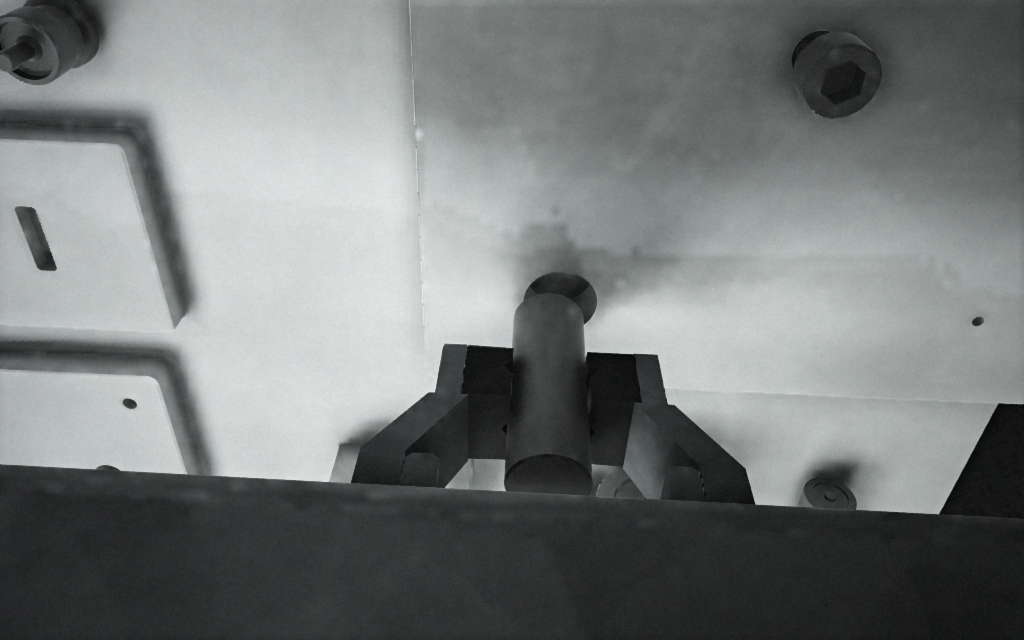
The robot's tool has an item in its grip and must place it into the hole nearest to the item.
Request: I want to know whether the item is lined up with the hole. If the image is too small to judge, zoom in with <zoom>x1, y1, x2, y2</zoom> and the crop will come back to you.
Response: <zoom>380, 190, 680, 490</zoom>
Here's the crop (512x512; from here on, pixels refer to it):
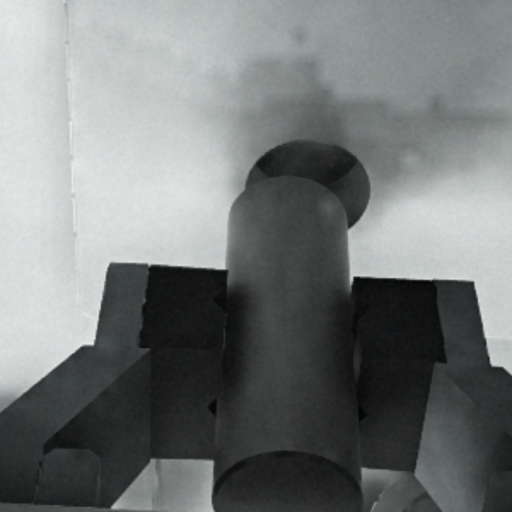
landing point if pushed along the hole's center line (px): [287, 212]
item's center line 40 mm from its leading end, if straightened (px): [288, 432]
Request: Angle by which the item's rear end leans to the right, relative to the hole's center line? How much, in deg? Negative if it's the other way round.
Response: 0
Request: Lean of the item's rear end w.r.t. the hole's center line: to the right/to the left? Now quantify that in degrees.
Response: 0°
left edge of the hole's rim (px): [245, 193]
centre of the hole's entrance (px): [307, 192]
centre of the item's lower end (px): [287, 221]
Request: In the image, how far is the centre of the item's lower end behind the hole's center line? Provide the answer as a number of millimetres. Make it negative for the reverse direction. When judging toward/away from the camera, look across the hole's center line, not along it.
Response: 3.2
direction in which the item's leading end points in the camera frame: [0.04, -0.62, 0.78]
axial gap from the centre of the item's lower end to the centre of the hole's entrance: 2.3 mm
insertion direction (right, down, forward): [0.03, -0.59, 0.81]
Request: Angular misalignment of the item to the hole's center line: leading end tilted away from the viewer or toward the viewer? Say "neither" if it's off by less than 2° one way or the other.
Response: toward
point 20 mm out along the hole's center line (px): [310, 284]
